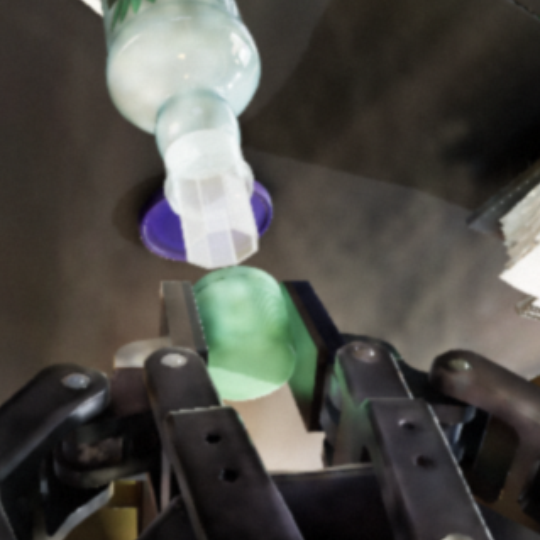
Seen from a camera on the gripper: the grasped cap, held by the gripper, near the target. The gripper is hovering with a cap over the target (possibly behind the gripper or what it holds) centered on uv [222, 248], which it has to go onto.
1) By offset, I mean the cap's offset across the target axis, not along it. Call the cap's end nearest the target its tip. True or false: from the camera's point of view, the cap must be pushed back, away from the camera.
False
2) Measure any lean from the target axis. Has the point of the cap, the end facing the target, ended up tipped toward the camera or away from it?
Away from it
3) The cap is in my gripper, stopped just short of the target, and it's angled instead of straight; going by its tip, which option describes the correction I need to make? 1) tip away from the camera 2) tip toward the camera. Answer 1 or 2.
2
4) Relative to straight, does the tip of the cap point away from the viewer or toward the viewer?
away
